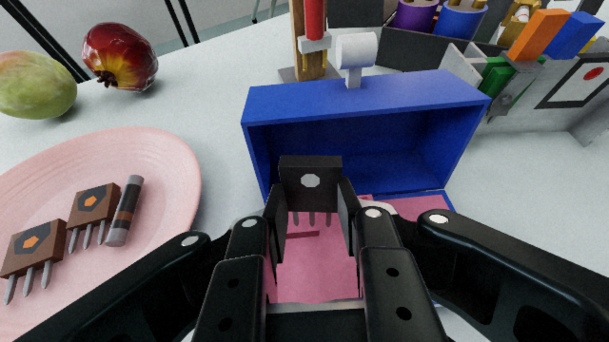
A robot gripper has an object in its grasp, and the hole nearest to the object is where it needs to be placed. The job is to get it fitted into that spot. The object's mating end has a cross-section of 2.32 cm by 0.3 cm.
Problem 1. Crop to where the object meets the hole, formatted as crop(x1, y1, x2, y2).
crop(240, 130, 380, 270)
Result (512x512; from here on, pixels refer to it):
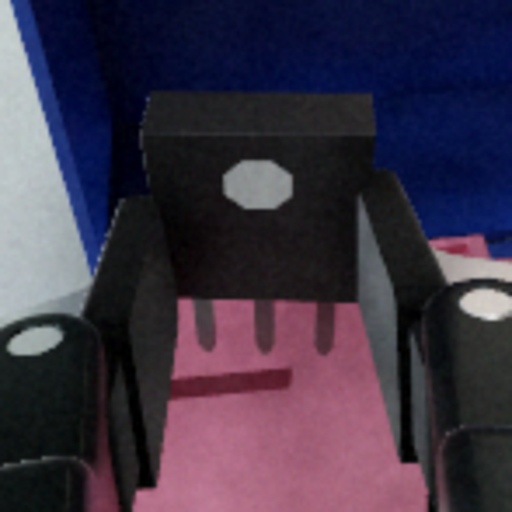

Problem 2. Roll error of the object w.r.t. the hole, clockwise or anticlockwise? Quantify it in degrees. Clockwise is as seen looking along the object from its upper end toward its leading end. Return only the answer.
clockwise, 7.8°

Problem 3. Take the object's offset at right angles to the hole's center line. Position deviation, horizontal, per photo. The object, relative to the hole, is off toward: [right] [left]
Right

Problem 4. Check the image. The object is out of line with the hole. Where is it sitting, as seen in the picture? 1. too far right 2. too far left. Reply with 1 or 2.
1

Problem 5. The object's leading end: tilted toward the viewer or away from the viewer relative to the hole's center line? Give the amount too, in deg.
toward, 11.2°

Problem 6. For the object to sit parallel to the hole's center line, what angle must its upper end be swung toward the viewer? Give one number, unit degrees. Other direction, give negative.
11.2

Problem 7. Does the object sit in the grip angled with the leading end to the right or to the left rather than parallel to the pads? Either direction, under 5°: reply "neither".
neither

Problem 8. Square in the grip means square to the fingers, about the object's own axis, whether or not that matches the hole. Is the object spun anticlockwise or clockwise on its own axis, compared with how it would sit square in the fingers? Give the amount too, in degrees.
clockwise, 5.6°

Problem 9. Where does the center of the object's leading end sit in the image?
(265, 352)

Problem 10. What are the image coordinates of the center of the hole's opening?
(226, 383)

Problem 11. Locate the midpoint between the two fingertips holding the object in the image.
(261, 239)

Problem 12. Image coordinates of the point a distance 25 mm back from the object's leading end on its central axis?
(262, 258)

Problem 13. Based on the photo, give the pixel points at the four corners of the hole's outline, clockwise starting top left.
(159, 379), (291, 366), (293, 388), (160, 401)

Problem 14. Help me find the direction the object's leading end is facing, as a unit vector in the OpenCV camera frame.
[0.04, 0.75, 0.67]

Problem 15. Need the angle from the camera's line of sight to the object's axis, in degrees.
34.3°

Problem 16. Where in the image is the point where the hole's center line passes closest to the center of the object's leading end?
(221, 356)

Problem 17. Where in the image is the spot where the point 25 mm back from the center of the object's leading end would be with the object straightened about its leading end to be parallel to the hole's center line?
(262, 285)
